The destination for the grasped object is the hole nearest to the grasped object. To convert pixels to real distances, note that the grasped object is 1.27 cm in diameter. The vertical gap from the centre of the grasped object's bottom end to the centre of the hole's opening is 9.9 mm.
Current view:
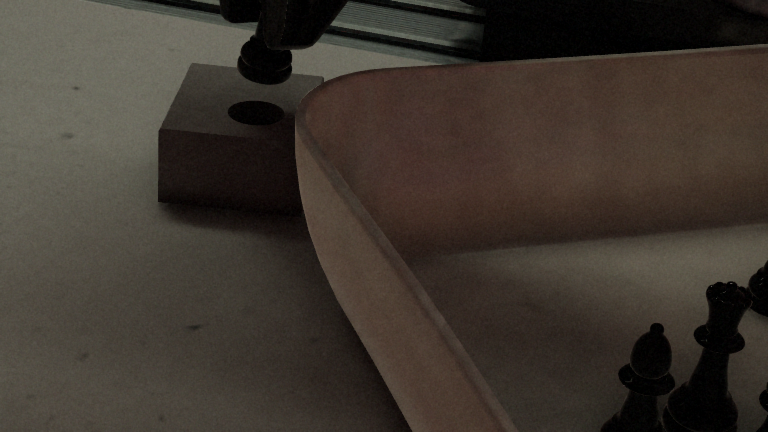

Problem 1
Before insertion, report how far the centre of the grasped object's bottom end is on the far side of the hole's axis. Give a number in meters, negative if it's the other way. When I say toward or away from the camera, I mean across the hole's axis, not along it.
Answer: 0.002

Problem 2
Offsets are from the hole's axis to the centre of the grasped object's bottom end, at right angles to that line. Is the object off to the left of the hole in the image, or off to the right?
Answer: It's off to the right.

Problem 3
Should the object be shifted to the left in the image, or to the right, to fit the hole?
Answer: It should be shifted to the left.

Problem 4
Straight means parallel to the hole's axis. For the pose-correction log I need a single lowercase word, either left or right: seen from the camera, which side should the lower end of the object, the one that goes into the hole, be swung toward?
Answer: right

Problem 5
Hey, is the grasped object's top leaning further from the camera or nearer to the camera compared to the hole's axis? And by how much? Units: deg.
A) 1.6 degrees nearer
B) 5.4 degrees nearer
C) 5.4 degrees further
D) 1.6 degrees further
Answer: B

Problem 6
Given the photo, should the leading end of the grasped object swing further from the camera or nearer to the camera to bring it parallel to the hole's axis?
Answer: Nearer
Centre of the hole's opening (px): (256, 112)
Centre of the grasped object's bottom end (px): (263, 71)
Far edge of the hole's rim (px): (256, 100)
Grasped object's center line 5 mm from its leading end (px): (266, 53)
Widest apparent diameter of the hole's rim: 57 px
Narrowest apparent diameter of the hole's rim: 25 px
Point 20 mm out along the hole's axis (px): (259, 33)
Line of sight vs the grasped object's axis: 60.9 degrees
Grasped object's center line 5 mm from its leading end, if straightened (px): (264, 51)
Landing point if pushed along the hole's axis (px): (262, 110)
